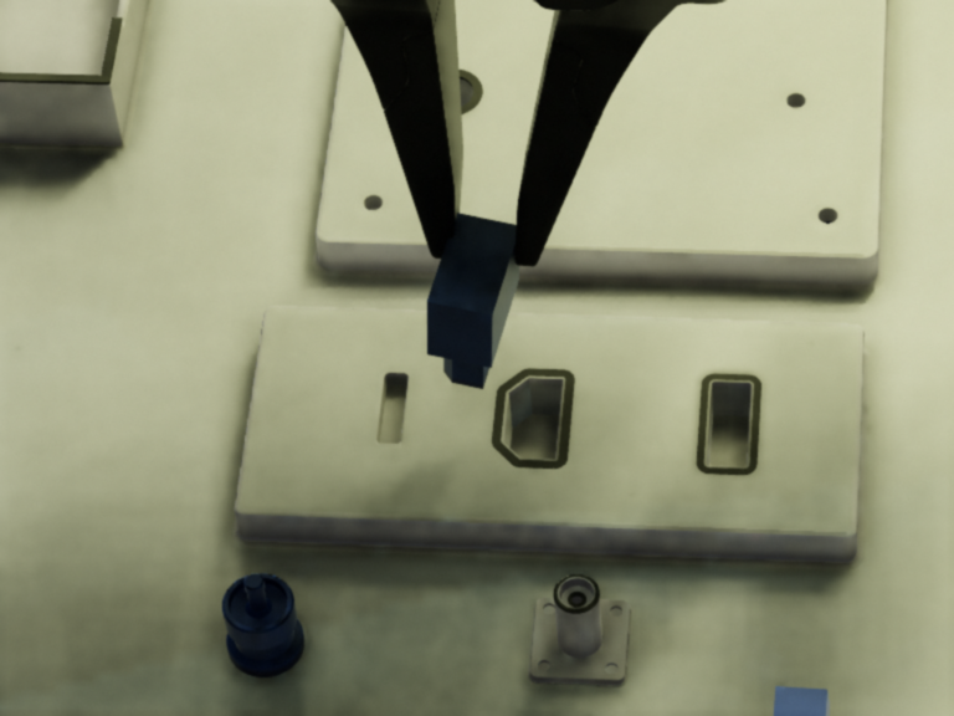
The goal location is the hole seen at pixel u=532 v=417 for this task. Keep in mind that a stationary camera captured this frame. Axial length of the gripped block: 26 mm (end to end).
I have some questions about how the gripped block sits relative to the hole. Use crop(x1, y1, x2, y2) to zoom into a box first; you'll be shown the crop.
crop(320, 220, 600, 500)
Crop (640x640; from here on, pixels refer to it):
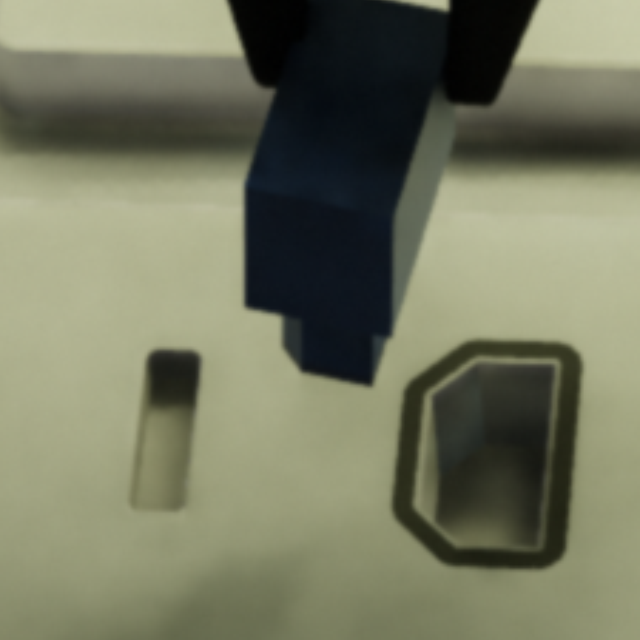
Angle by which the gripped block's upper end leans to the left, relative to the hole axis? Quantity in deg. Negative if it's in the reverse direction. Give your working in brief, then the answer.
Leading end at (349, 296)
20 mm back along its center line: (351, 147)
If it were straight, that would be at (333, 145)
The difference has a component of 17.7 px to the right
At about 12.61 px/mm, that's 17.7 / 12.61 = 1.4 mm
Its upper end leans asin(1.4 / 20) = 4° that way, so its leading end points to the left
Final answer: -4
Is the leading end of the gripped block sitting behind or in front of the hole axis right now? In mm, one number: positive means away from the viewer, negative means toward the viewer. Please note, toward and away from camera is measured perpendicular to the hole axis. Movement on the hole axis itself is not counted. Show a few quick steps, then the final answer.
Leading end at (349, 296), hole at (485, 452)
Gap along the axis ≈ 20.7 mm
Pushed straight in, it lands at (365, 446)
Its miss has a component of 17.8 px away from the viewer
Scale that way ≈ 9.75 px/mm
Offset = 17.8 / 9.75 = 1.8 mm
Final answer: 1.8
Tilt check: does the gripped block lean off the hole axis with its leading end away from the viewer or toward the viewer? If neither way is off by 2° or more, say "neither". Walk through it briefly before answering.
Leading end at (349, 296)
20 mm back along its center line: (351, 147)
If it were straight, that would be at (333, 145)
The difference has a component of 2.6 px toward the viewer
At about 9.93 px/mm, that's 2.6 / 9.93 = 0.3 mm
Its upper end leans asin(0.3 / 20) = 1° that way, so its leading end points away from the viewer
Final answer: neither
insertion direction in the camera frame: [0.06, 0.60, 0.80]
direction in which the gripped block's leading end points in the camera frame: [-0.01, 0.59, 0.81]
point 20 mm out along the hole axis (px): (472, 308)
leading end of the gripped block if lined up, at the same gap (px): (471, 302)
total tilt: 4°
